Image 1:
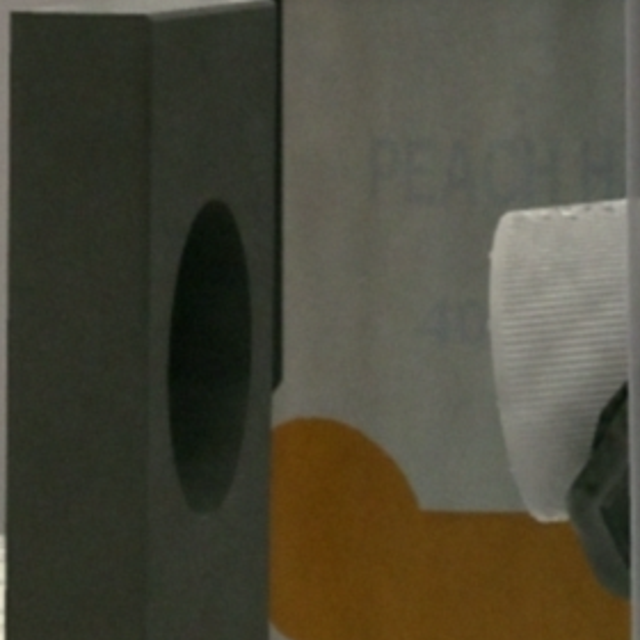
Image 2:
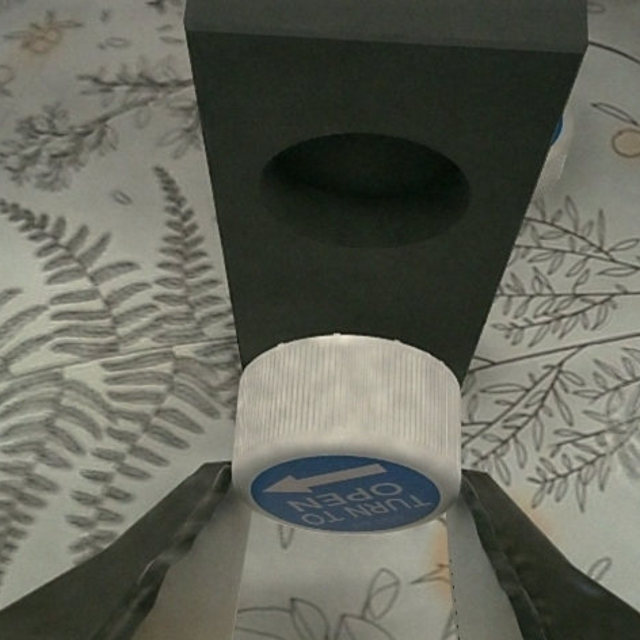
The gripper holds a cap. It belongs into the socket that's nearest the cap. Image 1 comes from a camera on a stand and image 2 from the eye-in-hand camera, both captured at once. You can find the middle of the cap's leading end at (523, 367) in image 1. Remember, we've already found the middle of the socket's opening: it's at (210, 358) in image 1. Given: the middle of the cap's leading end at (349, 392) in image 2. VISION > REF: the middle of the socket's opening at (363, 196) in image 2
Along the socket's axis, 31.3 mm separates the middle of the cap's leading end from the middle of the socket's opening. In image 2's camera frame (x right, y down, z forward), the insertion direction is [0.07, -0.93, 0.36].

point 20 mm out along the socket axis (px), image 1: (409, 366)
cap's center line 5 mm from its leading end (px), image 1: (573, 361)
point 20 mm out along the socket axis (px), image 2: (356, 318)
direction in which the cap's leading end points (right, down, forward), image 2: [0.05, -0.87, 0.49]
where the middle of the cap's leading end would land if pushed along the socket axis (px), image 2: (361, 195)
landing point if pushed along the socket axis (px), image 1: (210, 355)

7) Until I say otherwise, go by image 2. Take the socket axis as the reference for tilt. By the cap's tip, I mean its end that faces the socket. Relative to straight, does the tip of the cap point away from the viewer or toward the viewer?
away
